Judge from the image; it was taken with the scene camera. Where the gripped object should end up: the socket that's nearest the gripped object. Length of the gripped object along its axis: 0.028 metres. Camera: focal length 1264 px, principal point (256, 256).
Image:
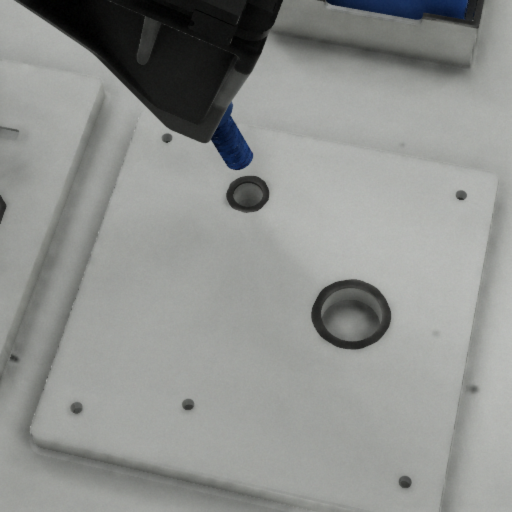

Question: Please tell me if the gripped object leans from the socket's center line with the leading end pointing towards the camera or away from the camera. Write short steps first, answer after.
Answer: Leading end at (240, 159)
10 mm back along its center line: (225, 138)
If it were straight, that would be at (238, 139)
The difference has a component of 3.8 px away from the camera
At about 2.99 px/mm, that's 3.8 / 2.99 = 1.3 mm
Its top leans asin(1.3 / 10) = 7° that way, so its leading end points towards the camera
Answer: towards
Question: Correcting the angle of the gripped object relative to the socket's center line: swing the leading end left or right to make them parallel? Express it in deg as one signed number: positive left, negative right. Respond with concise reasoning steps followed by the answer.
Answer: Leading end at (240, 159)
10 mm back along its center line: (225, 138)
If it were straight, that would be at (238, 139)
The difference has a component of 13.3 px left
At about 3.61 px/mm, that's 13.3 / 3.61 = 3.7 mm
Its top leans asin(3.7 / 10) = 22° that way, so its leading end points right
Answer: 22
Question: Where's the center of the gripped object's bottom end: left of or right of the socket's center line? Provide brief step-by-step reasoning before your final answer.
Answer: Leading end at (240, 159), socket at (248, 194)
Gap along the axis ≈ 18.2 mm
Pushed straight in, it lands at (242, 193)
Its miss has a component of 6.0 px left
Scale that way ≈ 3.38 px/mm
Offset = 6.0 / 3.38 = 1.8 mm
Answer: left
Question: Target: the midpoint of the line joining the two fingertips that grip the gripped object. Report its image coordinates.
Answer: (193, 114)
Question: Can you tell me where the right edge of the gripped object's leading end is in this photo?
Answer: (253, 155)
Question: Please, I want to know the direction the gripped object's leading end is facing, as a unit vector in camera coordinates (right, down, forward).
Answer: [0.39, 0.54, 0.75]
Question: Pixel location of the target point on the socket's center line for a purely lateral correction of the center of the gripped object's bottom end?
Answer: (246, 160)
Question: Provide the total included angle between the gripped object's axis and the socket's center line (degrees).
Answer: 23
